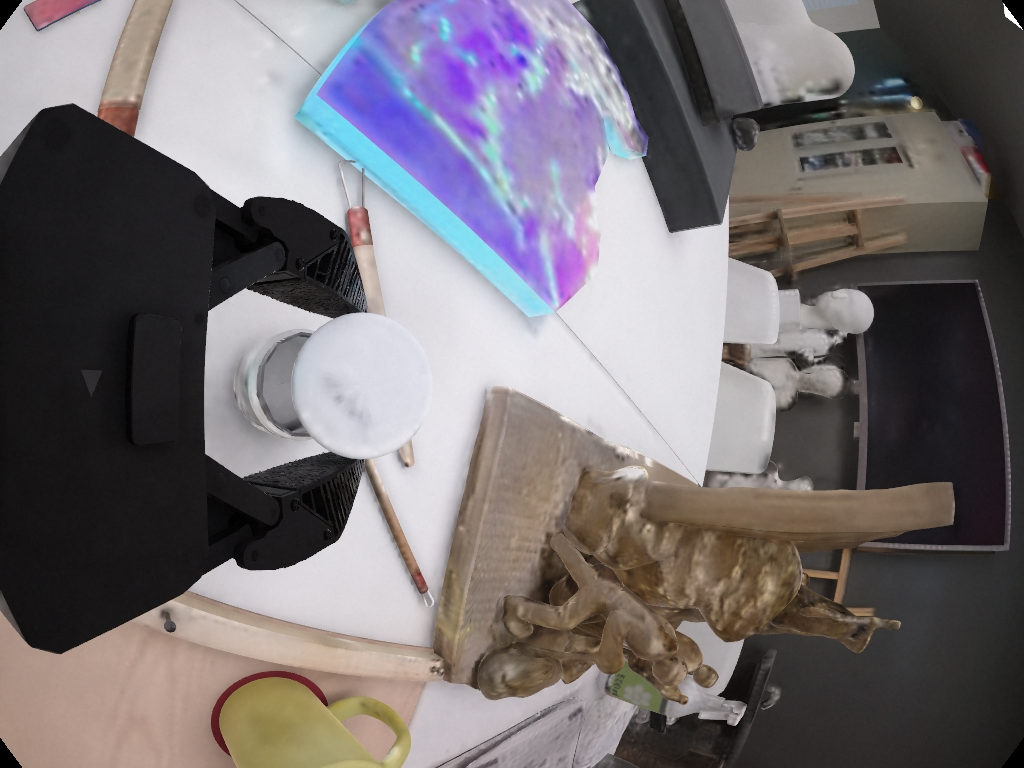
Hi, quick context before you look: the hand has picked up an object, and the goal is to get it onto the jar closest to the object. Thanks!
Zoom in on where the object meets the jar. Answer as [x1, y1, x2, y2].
[180, 280, 440, 540]
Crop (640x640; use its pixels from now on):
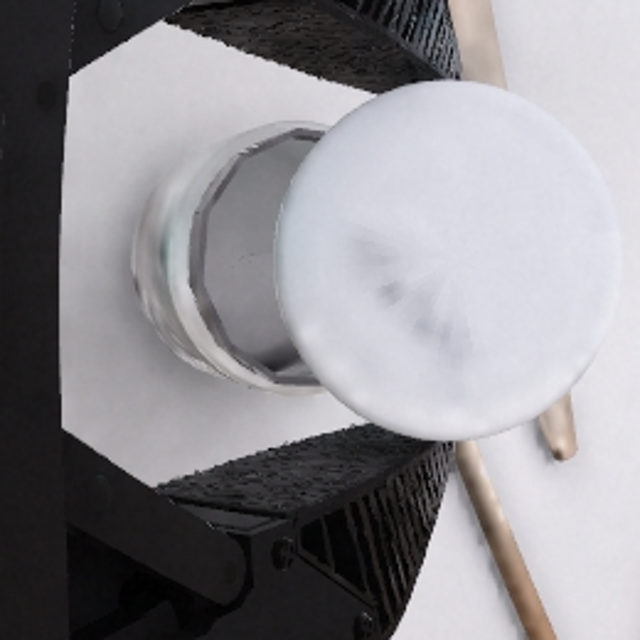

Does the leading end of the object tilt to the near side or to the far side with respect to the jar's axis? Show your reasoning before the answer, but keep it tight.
If it were straight, the object would be seen about 28° from end-on
It's seen about 10° from end-on
Its rear end leans 28 - 10 = 18° to the near side, so its leading end points to the far side
So: Far side

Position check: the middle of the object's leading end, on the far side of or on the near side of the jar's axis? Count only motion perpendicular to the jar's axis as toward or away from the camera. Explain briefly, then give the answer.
Leading end at [444, 260], jar at [317, 258]
Gap along the axis ≈ 43.8 mm
Pushed straight on, it lands at [346, 260]
Its miss has a component of 28.5 px to the far side
Scale that way ≈ 4.41 px/mm
Offset = 28.5 / 4.41 = 6.5 mm
So: Far side
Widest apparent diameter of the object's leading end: 346 px
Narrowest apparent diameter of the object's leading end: 332 px
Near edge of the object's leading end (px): [272, 261]
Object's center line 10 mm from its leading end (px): [455, 260]
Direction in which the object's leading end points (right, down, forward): [-0.51, 0.00, 0.86]
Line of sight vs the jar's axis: 21°
